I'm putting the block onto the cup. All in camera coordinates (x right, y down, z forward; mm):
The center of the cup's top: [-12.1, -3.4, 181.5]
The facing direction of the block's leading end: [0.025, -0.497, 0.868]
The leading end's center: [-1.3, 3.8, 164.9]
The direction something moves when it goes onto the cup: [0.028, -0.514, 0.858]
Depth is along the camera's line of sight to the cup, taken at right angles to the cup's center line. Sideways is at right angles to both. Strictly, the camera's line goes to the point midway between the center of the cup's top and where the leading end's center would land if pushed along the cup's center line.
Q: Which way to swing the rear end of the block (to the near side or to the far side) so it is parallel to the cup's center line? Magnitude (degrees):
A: 1° to the far side
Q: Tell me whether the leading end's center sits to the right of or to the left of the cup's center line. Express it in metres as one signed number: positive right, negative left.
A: +0.0109
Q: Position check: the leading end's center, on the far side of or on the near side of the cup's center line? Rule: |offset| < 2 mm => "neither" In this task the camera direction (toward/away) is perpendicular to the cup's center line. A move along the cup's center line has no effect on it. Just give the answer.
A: near side
